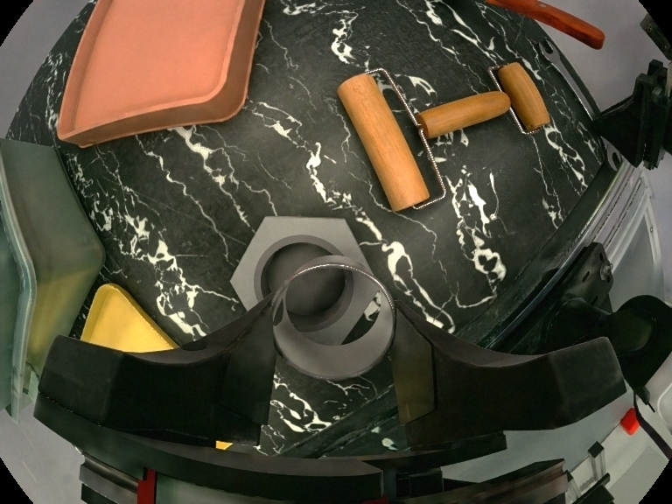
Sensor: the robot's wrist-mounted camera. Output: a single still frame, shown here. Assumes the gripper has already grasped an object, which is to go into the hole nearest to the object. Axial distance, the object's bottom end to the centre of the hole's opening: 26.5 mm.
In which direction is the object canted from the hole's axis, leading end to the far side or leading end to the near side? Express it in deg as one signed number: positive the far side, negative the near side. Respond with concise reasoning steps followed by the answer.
Leading end at [333, 303]
30 mm back along its center line: [332, 323]
If it were straight, that would be at [332, 323]
The difference has a component of 0.3 px to the near side
At about 1.91 px/mm, that's 0.3 / 1.91 = 0.2 mm
Its back end leans asin(0.2 / 30) = 0° that way
=> 0

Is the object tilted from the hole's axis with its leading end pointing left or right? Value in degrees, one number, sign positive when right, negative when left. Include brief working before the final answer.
Leading end at [333, 303]
30 mm back along its center line: [332, 323]
If it were straight, that would be at [332, 323]
The difference has a component of 0.3 px right
At about 2.09 px/mm, that's 0.3 / 2.09 = 0.1 mm
Its back end leans asin(0.1 / 30) = 0° that way
=> 0
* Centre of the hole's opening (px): [302, 285]
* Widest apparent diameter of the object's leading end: 96 px
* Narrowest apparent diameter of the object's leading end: 91 px
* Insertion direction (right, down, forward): [0.00, -0.14, 0.99]
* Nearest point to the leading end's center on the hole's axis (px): [297, 297]
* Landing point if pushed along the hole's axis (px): [333, 290]
